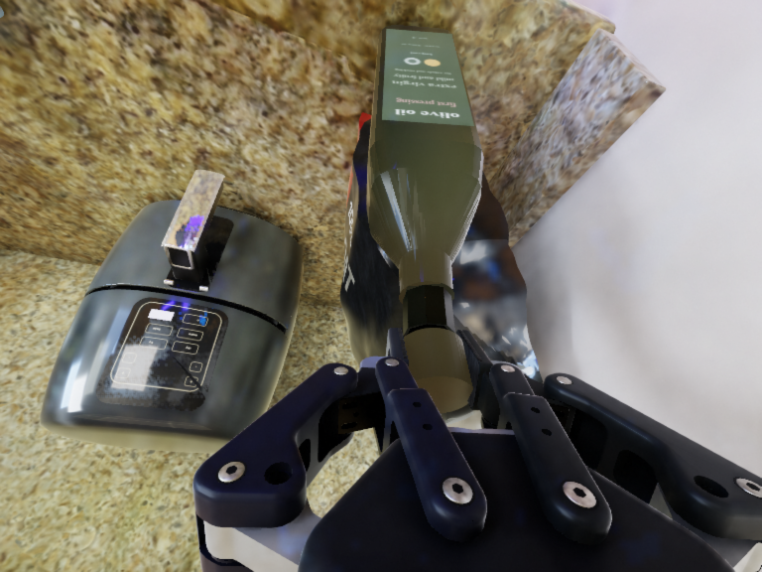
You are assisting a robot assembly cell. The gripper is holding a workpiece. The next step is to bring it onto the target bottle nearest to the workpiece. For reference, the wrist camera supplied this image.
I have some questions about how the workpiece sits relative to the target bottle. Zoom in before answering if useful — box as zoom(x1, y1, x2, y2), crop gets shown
zoom(350, 300, 490, 440)
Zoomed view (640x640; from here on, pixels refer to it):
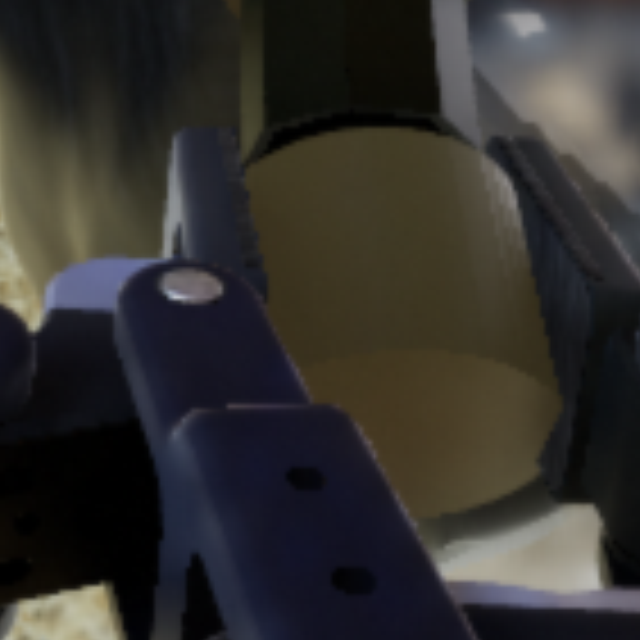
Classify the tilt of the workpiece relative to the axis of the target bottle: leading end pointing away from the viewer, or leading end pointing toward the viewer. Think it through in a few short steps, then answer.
If it were straight, the workpiece would be seen about 67° from end-on
It's seen about 54° from end-on
Its rear end leans 67 - 54 = 13° toward the viewer, so its leading end points away from the viewer
=> away
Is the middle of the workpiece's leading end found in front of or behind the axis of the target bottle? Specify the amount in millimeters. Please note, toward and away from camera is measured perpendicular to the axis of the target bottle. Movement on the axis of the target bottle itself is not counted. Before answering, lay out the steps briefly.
Leading end at (364, 220), target bottle at (360, 159)
Gap along the axis ≈ 9.0 mm
Pushed straight on, it lands at (360, 143)
Its miss has a component of 15.9 px toward the viewer
Scale that way ≈ 3.96 px/mm
Offset = 15.9 / 3.96 = 4.0 mm
=> in front, 4.0 mm
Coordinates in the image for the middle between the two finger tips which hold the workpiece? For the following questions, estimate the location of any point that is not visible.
(349, 206)
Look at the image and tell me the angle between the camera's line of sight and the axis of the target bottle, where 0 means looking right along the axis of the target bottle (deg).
64°
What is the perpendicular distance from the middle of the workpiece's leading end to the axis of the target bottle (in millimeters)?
4.0 mm
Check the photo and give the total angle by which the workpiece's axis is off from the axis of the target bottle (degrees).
13°
